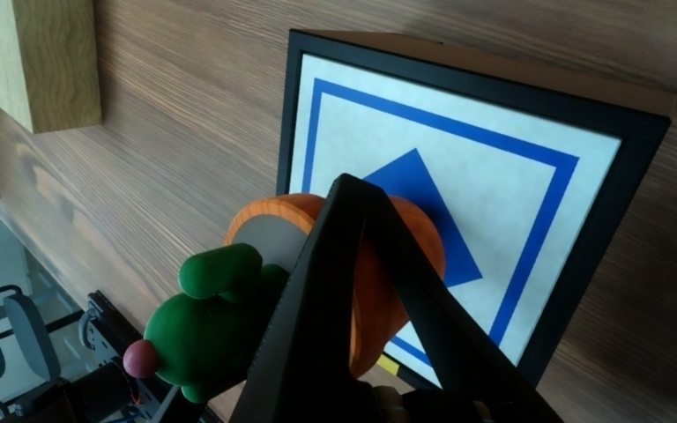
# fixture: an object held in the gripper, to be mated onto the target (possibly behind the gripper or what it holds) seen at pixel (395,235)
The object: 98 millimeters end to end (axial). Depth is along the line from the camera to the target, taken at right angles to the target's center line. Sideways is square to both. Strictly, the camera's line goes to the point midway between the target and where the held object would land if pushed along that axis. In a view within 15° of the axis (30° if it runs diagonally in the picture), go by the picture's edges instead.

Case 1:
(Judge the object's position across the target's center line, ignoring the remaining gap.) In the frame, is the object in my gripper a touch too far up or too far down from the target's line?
down
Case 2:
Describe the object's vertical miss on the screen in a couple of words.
Too far down
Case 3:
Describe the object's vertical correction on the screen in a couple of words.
Move it up
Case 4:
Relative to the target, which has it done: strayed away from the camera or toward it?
toward
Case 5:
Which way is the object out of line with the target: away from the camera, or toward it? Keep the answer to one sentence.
It is out of line toward the camera.
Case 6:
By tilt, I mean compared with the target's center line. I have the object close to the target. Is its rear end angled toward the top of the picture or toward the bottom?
Top
